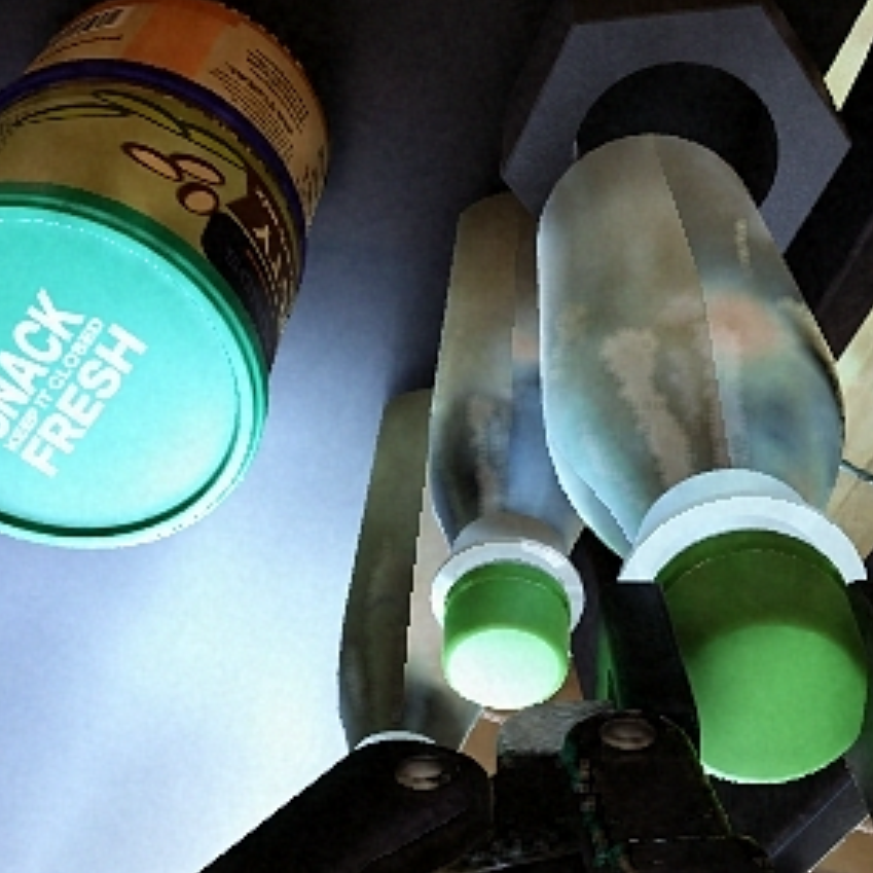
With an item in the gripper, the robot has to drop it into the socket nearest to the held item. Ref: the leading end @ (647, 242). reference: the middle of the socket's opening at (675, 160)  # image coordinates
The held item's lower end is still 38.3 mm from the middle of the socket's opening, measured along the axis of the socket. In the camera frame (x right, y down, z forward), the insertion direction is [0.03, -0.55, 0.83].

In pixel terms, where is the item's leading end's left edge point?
(539, 261)

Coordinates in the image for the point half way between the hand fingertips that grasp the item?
(747, 655)

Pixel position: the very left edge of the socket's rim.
(573, 178)

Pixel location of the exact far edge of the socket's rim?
(688, 250)

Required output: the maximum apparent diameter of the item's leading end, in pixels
222 px

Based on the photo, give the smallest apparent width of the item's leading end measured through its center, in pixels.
206 px

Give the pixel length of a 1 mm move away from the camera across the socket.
3.7

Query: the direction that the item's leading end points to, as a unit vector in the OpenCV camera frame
[0.02, -0.41, 0.91]

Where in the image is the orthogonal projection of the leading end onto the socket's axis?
(688, 233)

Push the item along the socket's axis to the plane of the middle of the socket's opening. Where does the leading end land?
(638, 168)

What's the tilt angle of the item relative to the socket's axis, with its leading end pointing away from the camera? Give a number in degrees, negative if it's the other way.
9

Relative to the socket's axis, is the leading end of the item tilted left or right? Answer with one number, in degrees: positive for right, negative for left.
-3

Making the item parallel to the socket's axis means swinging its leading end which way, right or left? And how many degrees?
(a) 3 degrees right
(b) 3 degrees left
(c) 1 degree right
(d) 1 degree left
a

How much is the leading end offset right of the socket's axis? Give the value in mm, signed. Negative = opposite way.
-9.2

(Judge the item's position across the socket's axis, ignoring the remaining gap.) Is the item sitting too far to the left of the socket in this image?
Yes
